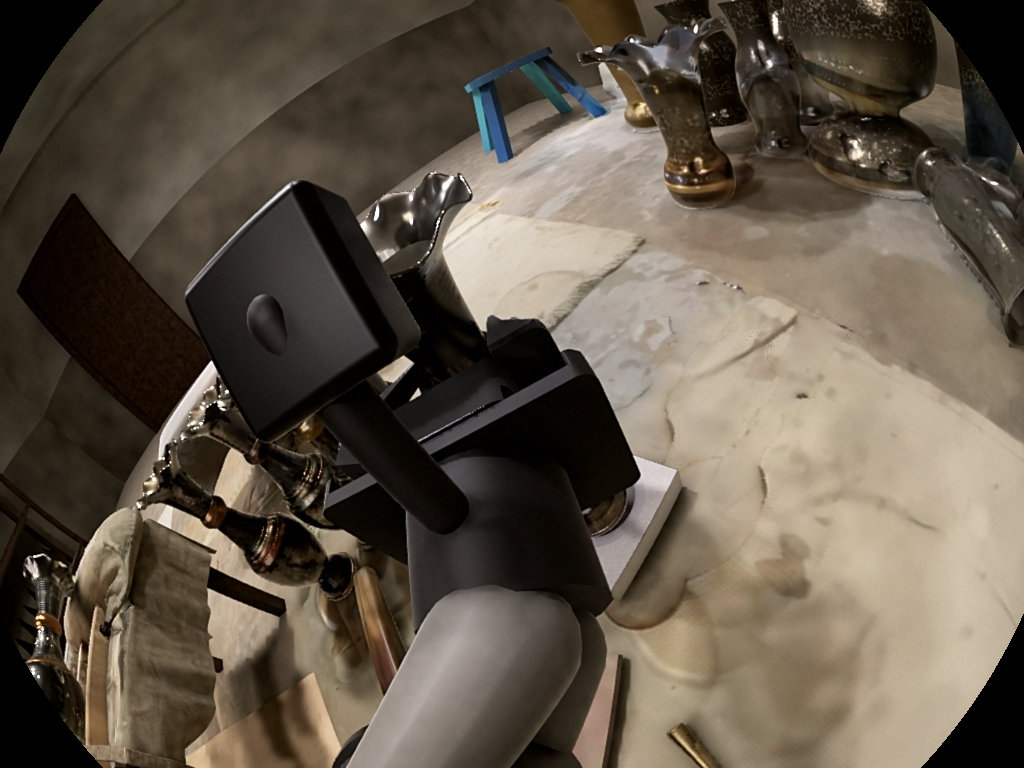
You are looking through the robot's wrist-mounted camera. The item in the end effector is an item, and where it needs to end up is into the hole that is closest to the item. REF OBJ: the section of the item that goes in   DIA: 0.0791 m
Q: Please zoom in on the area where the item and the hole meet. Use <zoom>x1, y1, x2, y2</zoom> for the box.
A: <zoom>380, 190, 770, 580</zoom>
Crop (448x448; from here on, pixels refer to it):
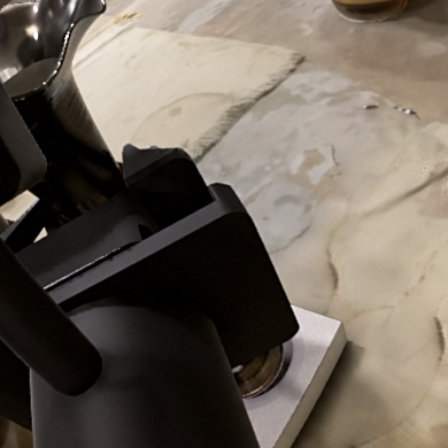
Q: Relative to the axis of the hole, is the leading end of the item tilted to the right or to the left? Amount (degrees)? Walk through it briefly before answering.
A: Leading end at [238, 355]
50 mm back along its center line: [219, 335]
If it were straight, that would be at [218, 330]
The difference has a component of 1.1 px to the right
At about 1.29 px/mm, that's 1.1 / 1.29 = 0.9 mm
Its rear end leans asin(0.9 / 50) = 1° that way, so its leading end points to the left
Final answer: 1° left
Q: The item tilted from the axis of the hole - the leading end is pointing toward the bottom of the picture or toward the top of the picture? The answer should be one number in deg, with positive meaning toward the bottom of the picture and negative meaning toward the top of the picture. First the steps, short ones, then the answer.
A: Leading end at [238, 355]
50 mm back along its center line: [219, 335]
If it were straight, that would be at [218, 330]
The difference has a component of 4.9 px toward the bottom of the picture
At about 1.16 px/mm, that's 4.9 / 1.16 = 4.2 mm
Its rear end leans asin(4.2 / 50) = 5° that way, so its leading end points toward the top of the picture
Final answer: -5
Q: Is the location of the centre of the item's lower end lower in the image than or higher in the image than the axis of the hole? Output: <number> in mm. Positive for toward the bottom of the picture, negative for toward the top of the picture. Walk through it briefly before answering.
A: Leading end at [238, 355], hole at [246, 354]
Gap along the axis ≈ 5.7 mm
Pushed straight in, it lands at [240, 358]
Its miss has a component of 2.7 px toward the bottom of the picture
Scale that way ≈ 1.04 px/mm
Offset = 2.7 / 1.04 = 2.6 mm
Final answer: 2.6
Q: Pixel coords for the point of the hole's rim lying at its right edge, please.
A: [292, 341]
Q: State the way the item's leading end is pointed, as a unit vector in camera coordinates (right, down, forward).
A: [0.44, 0.56, 0.70]
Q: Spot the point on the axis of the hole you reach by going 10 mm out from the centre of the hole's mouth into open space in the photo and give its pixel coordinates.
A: [242, 349]
